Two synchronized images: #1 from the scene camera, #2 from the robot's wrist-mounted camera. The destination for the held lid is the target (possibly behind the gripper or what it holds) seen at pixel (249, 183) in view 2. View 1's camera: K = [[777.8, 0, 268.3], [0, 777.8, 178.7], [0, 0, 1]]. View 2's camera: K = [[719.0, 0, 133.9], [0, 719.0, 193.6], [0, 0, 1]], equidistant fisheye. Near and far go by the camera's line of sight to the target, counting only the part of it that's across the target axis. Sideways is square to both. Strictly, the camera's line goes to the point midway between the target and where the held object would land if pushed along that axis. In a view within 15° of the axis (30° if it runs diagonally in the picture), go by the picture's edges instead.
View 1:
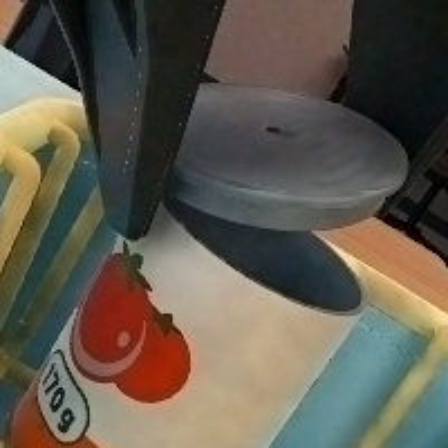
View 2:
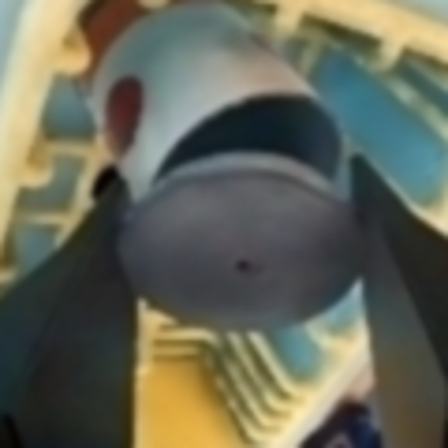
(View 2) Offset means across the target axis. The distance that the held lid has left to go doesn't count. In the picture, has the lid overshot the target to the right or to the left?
It has overshot to the left.
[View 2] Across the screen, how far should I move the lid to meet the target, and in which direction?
6.6 mm to the right
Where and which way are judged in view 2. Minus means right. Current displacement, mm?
6.6 mm
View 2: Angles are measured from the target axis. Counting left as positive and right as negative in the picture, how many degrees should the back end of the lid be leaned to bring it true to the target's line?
-22°
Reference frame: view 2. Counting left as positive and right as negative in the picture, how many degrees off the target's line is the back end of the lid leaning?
22°
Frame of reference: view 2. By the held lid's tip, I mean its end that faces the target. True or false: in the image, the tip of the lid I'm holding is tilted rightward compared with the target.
True
